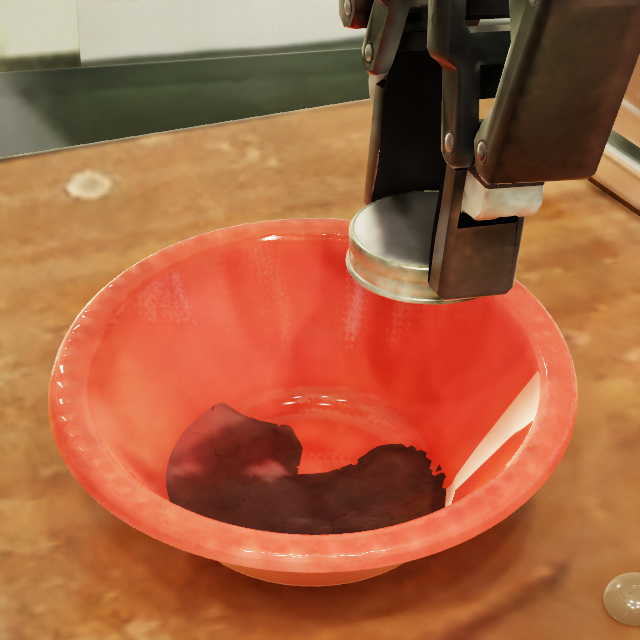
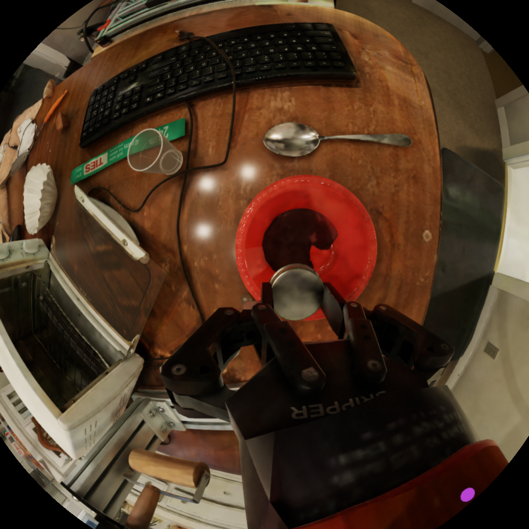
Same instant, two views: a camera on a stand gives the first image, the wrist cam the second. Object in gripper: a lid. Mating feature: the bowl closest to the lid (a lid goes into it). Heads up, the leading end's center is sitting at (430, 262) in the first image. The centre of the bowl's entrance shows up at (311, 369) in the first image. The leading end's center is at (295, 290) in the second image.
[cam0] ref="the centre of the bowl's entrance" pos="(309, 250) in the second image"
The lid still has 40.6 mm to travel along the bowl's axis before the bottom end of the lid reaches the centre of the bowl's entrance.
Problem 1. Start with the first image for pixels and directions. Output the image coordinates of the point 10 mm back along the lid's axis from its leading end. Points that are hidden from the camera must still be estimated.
(431, 229)

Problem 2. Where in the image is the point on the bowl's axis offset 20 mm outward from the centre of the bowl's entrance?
(312, 314)

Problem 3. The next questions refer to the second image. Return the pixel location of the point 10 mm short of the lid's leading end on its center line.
(297, 295)

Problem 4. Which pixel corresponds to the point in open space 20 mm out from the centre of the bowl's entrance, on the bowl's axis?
(310, 253)

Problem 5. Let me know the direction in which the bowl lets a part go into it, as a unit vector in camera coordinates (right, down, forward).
[0.12, -0.18, 0.98]

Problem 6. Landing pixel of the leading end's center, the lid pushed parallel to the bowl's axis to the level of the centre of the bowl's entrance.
(294, 278)

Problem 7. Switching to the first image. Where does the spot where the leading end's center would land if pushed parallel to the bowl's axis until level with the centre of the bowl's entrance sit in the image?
(423, 377)

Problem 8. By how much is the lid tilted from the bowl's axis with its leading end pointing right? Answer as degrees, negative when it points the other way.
2

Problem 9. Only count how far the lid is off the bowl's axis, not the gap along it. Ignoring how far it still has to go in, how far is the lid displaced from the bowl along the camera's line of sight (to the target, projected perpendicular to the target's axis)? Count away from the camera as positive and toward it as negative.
-1.3 mm

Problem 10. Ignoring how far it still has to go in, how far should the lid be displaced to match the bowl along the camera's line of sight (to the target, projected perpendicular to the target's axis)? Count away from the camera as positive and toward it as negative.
+1.3 mm

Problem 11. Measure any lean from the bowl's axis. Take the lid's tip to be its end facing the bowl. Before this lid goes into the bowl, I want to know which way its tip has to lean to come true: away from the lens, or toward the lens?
Away from the lens

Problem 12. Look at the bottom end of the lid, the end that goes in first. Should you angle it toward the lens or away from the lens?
away
